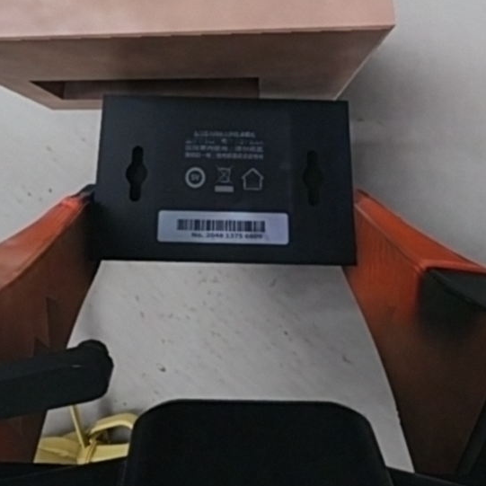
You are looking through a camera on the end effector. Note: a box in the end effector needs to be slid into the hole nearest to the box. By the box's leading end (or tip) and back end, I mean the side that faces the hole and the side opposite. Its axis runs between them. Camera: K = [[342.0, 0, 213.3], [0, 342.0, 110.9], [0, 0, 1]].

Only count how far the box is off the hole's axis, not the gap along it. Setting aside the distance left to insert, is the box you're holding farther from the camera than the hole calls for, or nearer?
Nearer
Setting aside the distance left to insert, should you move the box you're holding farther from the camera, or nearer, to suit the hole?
Farther
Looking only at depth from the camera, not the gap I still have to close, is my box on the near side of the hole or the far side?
It's on the near side.
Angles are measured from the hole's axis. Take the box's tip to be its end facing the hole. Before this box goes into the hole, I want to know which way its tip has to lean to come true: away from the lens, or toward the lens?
Away from the lens
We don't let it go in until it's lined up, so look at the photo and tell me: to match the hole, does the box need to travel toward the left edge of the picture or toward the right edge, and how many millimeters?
Toward the left edge, 28.1 mm
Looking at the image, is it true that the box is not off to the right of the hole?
No
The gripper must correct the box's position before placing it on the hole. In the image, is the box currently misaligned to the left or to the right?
To the right
